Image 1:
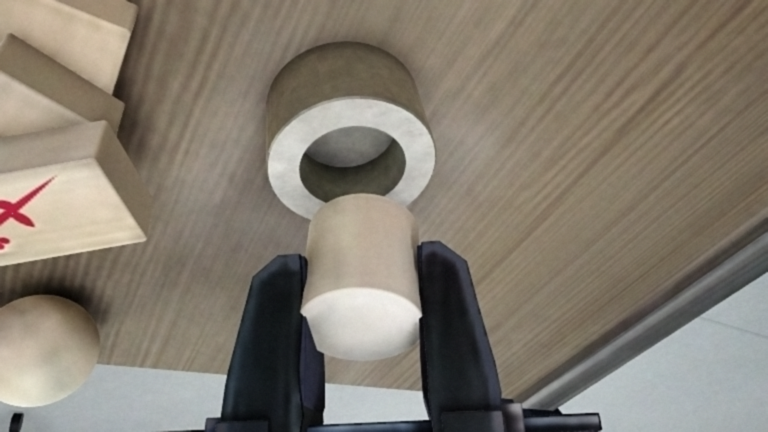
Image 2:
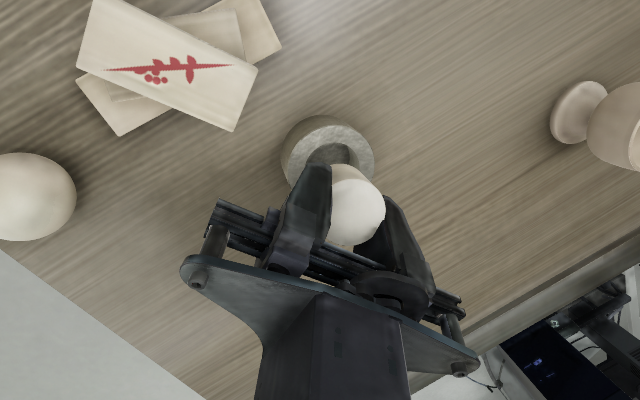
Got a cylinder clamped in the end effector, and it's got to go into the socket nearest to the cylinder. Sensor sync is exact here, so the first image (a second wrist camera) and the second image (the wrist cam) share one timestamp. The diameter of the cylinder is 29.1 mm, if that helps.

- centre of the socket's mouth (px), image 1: (353, 168)
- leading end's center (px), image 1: (363, 233)
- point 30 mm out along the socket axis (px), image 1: (366, 250)
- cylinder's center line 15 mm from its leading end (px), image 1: (362, 277)
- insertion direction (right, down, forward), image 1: [-0.15, -0.73, 0.67]
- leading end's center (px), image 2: (338, 192)
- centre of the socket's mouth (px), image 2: (332, 170)
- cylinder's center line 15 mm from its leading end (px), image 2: (344, 202)
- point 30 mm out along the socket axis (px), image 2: (348, 192)
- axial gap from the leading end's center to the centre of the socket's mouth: 20 mm
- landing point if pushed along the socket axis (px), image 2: (328, 178)
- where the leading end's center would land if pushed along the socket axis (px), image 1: (355, 181)
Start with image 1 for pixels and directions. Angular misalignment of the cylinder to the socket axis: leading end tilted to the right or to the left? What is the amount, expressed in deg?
right, 8°
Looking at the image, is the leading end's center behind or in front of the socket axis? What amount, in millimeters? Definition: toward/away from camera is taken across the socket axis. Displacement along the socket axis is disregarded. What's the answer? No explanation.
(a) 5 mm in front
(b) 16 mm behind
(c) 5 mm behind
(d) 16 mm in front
c
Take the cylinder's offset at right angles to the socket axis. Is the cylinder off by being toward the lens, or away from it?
Away from the lens, 5 mm.
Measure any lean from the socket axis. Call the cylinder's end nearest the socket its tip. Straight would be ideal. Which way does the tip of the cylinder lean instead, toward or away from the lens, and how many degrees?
Away from the lens, 3°
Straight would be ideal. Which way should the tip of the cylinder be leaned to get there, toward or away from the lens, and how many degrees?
Toward the lens, 3°
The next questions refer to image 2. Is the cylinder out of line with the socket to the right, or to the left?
left
